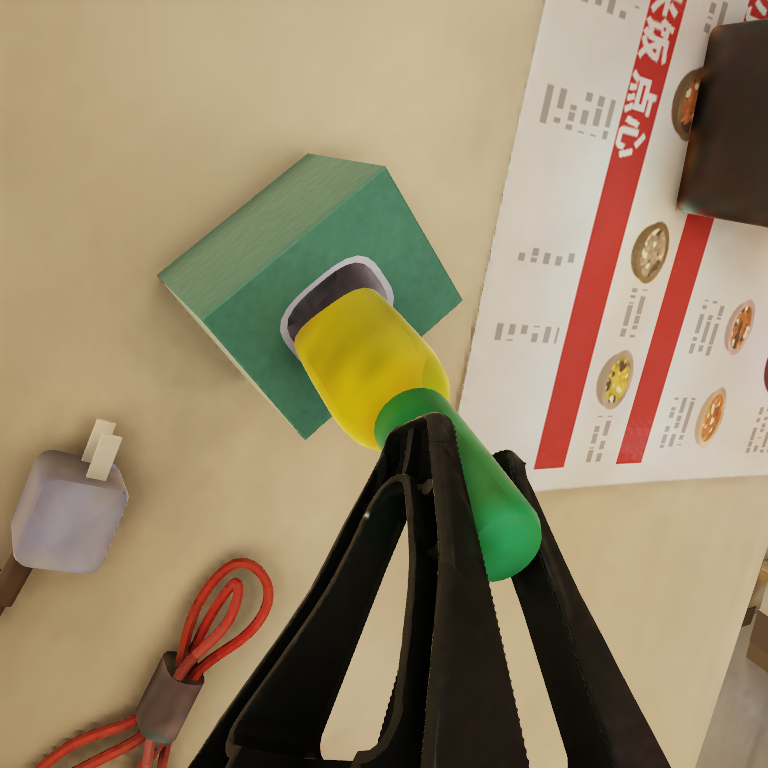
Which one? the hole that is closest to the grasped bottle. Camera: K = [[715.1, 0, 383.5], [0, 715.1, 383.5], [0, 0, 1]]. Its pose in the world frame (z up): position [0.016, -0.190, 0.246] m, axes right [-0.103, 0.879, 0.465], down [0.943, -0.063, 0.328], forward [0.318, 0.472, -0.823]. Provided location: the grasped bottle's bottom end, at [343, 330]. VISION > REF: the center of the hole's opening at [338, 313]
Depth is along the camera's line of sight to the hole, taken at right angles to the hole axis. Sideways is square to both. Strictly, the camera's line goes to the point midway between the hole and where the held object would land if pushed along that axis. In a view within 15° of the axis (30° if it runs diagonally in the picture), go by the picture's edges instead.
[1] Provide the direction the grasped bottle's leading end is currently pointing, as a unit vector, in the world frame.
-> [-0.12, 0.13, -0.98]
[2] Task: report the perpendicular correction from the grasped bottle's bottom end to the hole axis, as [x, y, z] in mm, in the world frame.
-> [-2.9, 2.2, 0.0]
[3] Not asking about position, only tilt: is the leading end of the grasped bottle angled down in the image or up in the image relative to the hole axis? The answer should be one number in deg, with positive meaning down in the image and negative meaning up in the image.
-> -10
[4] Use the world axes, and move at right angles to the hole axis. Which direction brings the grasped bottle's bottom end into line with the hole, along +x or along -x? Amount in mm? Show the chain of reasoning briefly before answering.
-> Move down in the image ≈ -3.6 mm, along [0.87, -0.49, 0.00]
Move farther from the camera ≈ 0.4 mm, along [0.49, 0.87, 0.00]
x: -3.6 × 0.87 + 0.4 × 0.49 = -2.9 mm
Answer: -x, 2.9 mm
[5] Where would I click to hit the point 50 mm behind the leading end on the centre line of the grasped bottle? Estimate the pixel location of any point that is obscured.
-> [405, 413]
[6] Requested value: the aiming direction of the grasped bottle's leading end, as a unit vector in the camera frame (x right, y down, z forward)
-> [-0.33, -0.44, 0.84]
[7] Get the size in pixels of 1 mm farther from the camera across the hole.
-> 3.0
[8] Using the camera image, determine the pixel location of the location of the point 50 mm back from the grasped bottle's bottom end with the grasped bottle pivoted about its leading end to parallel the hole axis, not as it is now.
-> [434, 388]
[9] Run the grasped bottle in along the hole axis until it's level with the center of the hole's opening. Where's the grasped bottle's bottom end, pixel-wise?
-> [331, 322]
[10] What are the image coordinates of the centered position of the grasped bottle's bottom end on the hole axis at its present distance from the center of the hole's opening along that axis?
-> [350, 320]
